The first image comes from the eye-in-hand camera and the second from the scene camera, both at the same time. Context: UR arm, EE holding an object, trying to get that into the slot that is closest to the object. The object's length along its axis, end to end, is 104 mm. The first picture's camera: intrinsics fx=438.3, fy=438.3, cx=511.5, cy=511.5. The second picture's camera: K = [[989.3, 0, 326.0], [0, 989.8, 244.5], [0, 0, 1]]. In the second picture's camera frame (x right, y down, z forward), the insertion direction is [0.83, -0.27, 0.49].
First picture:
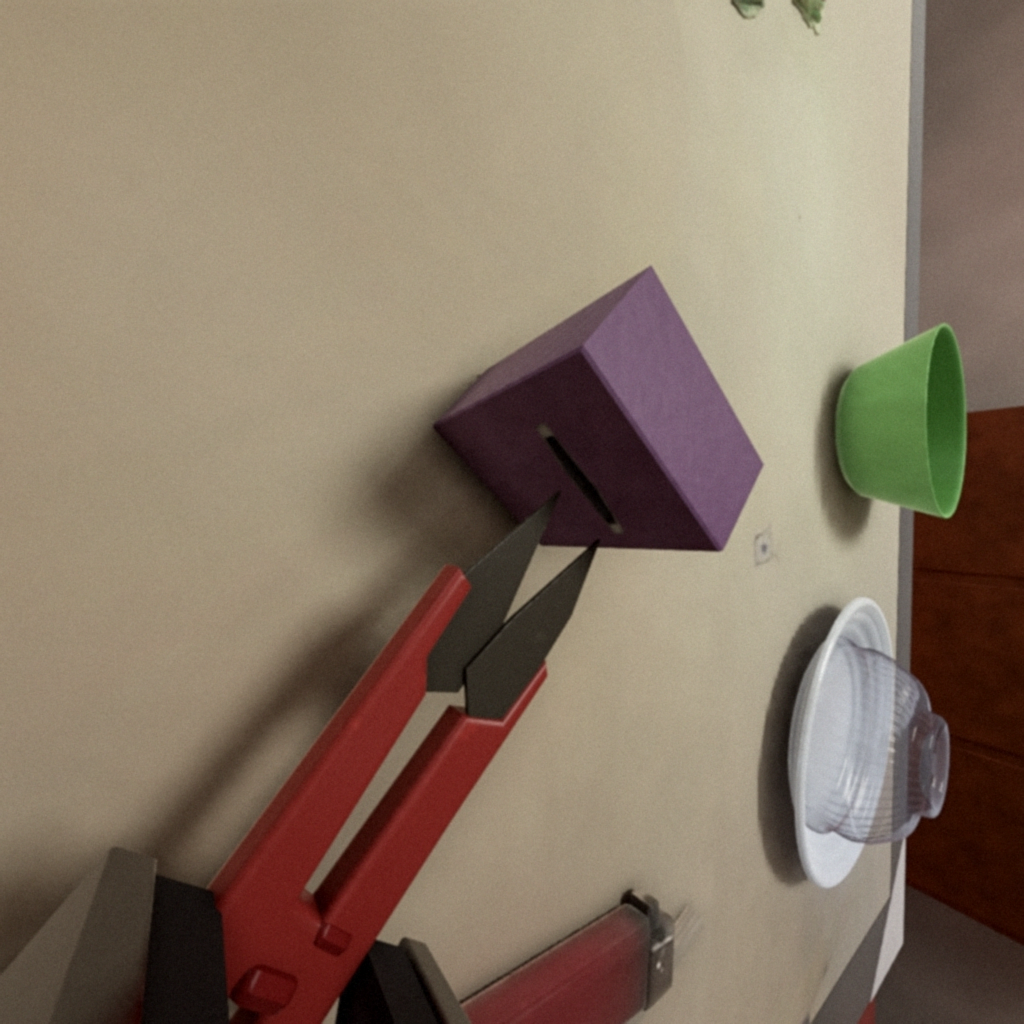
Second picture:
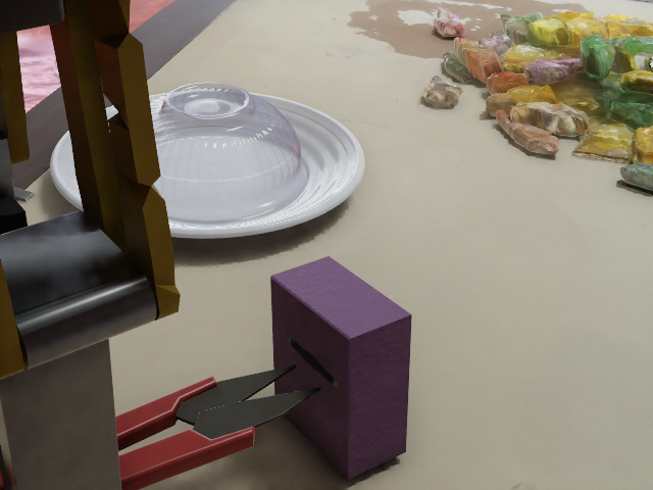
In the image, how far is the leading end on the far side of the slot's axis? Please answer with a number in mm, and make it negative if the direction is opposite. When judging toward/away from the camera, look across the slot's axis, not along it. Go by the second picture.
-2
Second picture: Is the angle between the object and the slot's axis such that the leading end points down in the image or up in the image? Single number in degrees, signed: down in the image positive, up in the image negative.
0
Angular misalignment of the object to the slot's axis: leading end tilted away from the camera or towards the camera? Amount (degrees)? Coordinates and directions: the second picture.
1 deg towards
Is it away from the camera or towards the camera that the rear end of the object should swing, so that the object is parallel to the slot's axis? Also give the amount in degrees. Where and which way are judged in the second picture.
1 deg towards
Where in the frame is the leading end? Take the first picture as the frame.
x=580, y=515
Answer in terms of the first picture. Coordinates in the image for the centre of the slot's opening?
x=583, y=482
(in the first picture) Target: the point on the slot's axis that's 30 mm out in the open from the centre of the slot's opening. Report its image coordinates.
x=480, y=630
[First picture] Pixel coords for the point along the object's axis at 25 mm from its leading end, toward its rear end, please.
x=496, y=636
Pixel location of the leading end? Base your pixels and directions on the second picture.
x=308, y=377
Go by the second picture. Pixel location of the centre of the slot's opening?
x=311, y=360
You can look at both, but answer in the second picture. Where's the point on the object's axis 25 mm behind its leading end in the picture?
x=226, y=409
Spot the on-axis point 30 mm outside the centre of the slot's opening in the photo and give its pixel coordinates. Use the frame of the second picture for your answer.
x=214, y=398
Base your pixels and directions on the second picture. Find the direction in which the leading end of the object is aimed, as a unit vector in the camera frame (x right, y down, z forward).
[0.83, -0.27, 0.48]
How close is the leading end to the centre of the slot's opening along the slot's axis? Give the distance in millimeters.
4 mm
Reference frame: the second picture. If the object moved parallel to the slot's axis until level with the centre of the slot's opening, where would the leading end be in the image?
x=319, y=372
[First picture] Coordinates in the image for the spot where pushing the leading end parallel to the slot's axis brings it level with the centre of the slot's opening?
x=590, y=500
